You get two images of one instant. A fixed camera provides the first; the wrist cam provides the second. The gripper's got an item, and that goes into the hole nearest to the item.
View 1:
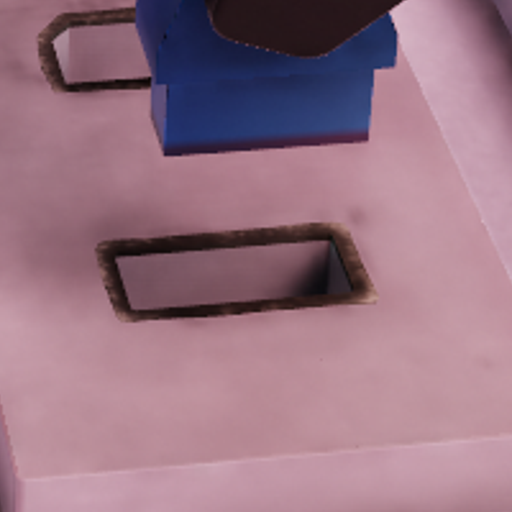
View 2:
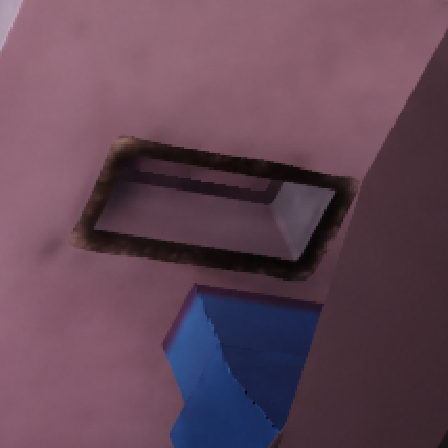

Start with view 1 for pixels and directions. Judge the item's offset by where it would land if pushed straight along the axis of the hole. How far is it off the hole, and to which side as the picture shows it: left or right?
1.4 mm to the right

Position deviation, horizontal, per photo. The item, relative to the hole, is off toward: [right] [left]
Right

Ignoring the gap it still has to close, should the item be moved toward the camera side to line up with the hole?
No

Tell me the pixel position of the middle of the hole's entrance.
[233, 271]

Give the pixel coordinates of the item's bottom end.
[258, 128]

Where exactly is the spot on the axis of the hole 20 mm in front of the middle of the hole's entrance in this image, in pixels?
[245, 92]

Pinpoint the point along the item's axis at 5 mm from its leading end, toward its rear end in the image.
[261, 81]

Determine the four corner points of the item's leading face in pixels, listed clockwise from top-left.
[149, 114], [351, 99], [369, 141], [163, 157]

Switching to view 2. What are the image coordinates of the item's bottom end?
[278, 329]

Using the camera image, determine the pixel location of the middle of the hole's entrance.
[217, 212]

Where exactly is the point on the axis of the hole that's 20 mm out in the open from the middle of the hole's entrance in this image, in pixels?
[288, 370]

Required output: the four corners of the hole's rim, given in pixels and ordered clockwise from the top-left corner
[128, 153], [341, 190], [300, 267], [90, 234]

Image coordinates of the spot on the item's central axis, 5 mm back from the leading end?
[297, 372]

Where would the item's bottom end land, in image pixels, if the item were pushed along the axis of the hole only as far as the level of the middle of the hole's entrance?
[216, 193]

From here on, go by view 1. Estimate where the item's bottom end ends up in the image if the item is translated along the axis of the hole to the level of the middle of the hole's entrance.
[247, 283]

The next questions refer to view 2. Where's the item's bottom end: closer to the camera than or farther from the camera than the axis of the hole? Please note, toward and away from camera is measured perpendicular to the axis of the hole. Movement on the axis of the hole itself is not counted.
closer
